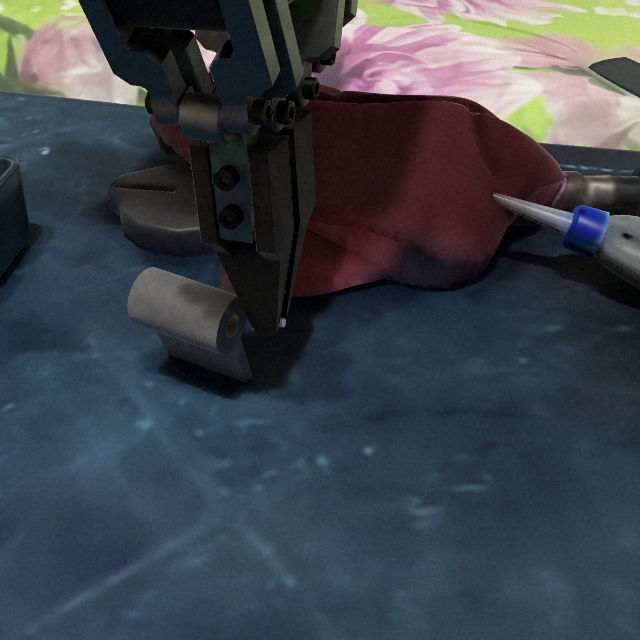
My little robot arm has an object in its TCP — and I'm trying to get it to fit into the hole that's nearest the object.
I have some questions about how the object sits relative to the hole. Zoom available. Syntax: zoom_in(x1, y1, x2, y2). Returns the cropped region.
zoom_in(220, 260, 320, 360)
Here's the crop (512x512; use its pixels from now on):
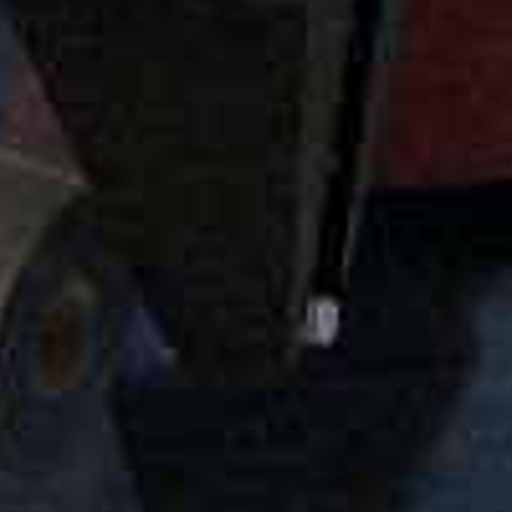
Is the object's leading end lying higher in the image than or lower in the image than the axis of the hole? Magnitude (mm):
Higher, 3 mm
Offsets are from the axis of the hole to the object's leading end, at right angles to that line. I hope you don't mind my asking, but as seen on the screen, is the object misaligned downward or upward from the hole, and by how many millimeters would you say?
Upward, 3 mm
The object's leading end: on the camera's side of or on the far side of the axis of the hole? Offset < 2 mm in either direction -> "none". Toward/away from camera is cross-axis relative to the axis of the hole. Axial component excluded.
Far side
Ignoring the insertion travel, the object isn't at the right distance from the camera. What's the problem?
It's too far from the camera.
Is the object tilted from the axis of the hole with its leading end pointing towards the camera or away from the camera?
Away
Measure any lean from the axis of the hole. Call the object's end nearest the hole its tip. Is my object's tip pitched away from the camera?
Yes.
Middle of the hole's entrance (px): [63, 337]
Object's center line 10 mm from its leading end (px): [317, 320]
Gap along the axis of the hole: 3 mm
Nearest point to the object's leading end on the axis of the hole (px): [110, 354]
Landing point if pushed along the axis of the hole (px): [113, 290]
